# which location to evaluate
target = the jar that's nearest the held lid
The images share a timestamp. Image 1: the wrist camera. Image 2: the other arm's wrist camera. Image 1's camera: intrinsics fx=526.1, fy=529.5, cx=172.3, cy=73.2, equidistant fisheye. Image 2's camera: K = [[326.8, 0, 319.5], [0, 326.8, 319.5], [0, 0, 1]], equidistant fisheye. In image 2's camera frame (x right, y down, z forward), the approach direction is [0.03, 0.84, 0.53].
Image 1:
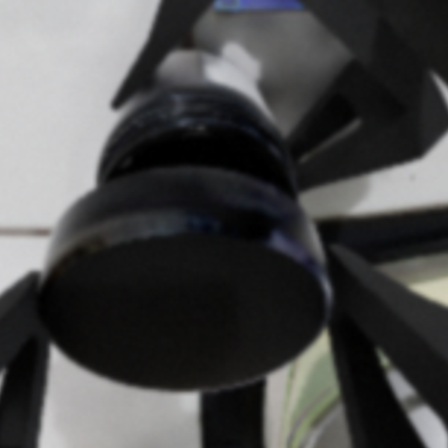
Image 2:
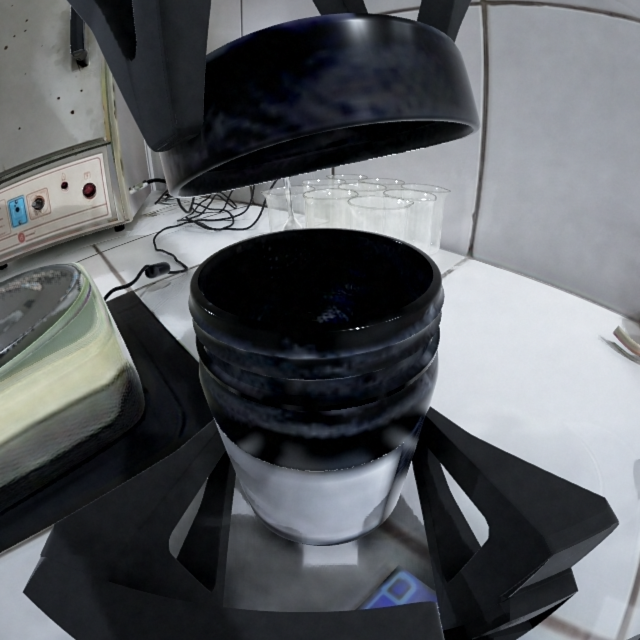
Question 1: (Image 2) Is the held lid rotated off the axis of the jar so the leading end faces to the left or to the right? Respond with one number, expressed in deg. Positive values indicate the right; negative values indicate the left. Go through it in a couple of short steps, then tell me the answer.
Leading end at (324, 158)
10 mm back along its center line: (314, 115)
If it were straight, that would be at (323, 112)
The difference has a component of 9.4 px to the left
At about 4.81 px/mm, that's 9.4 / 4.81 = 2.0 mm
Its back end leans asin(2.0 / 10) = 12° that way, so its leading end points to the right
=> +12
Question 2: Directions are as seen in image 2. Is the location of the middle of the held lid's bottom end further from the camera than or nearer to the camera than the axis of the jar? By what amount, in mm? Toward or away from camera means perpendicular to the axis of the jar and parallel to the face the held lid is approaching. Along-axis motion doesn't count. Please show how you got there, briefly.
Image 2: leading end at (324, 158), jar at (314, 261)
Image 1: leading end at (184, 271), jar at (197, 225)
Let g be the gap along the axis, d the offset away from image 2's camera, and s the offset to the right in image 2
s ≈ 3.0 mm
In image 2 it looks 22.2 mm out along the axis: 0.93 g + 0.37 d - 0.01 s = 22.2
In image 1 it looks -3.5 mm across the axis (right is positive): -0.71 d - 0.71 s = -3.5
Solving: g = 23.1 mm, d = 1.9 mm
=> 1.9 mm further
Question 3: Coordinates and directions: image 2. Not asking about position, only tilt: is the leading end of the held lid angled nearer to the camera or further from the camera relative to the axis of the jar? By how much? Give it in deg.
10° nearer
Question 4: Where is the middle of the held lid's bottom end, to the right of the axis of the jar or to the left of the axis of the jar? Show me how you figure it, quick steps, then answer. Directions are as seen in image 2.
Leading end at (324, 158), jar at (314, 261)
Gap along the axis ≈ 23.1 mm
Pushed straight on, it lands at (327, 257)
Its miss has a component of 12.9 px to the right
Scale that way ≈ 4.32 px/mm
Offset = 12.9 / 4.32 = 3.0 mm
=> Right
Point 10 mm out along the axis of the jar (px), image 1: (198, 244)
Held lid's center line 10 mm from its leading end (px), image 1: (185, 304)
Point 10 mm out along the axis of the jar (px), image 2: (312, 219)
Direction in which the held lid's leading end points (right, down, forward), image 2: [0.22, 0.90, 0.36]
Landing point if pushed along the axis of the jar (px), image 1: (184, 223)
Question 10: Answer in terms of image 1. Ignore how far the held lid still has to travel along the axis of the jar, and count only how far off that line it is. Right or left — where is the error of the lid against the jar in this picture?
Left
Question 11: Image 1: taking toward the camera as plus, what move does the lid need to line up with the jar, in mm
-0.6 mm
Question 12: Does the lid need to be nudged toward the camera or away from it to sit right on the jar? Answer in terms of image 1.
Away from it
